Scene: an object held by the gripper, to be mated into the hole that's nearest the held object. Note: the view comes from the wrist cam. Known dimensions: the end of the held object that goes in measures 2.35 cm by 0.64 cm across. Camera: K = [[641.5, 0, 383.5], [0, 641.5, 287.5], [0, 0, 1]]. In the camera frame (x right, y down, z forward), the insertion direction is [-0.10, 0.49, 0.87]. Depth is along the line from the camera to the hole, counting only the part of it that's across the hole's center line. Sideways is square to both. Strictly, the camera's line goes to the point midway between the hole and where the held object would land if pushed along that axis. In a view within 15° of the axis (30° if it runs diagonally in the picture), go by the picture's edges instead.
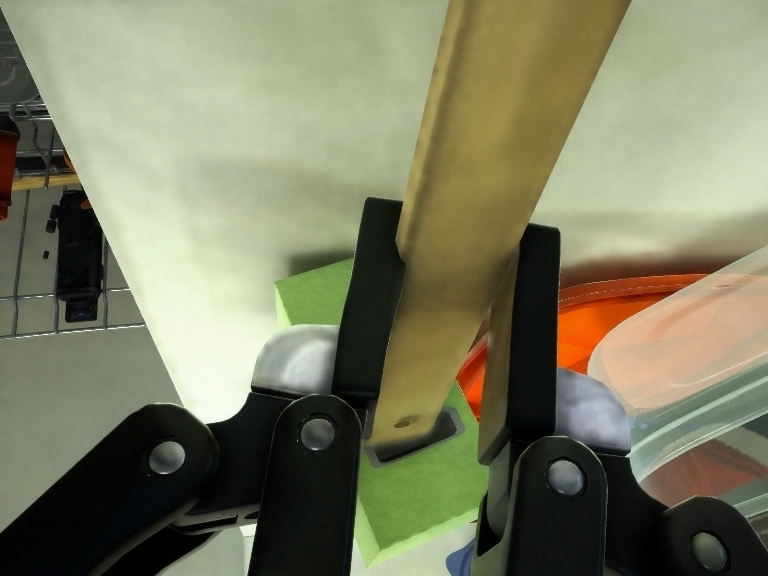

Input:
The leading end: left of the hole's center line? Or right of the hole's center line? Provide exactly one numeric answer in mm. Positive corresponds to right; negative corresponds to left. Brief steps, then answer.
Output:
Leading end at (389, 433), hole at (414, 435)
Gap along the axis ≈ 0.4 mm
Pushed straight in, it lands at (389, 433)
Its miss has a component of 24.4 px left
Scale that way ≈ 3.41 px/mm
Offset = 24.4 / 3.41 = 7.2 mm
=> -7.2

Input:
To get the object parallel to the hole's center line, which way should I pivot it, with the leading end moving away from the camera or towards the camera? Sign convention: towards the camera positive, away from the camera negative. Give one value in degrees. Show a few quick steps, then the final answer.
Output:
If it were straight, the object would be seen about 18° from end-on
It's seen about 19° from end-on
Its back end leans 19 - 18 = 1° away from the camera, so its leading end points towards the camera
=> -1

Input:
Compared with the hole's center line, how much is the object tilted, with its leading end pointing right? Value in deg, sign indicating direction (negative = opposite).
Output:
1

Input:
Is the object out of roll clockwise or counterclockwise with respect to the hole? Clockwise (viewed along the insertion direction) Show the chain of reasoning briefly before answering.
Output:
Across its leading end, its midline runs from (354, 438) to (423, 427)
Matched to the hole, that would run from (356, 445) to (420, 420)
So it's rolled about 12° clockwise
=> clockwise
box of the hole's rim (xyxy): [369, 408, 458, 465]
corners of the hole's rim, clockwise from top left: (369, 438), (446, 408), (458, 433), (380, 465)
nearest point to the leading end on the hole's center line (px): (414, 435)
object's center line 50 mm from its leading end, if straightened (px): (413, 368)
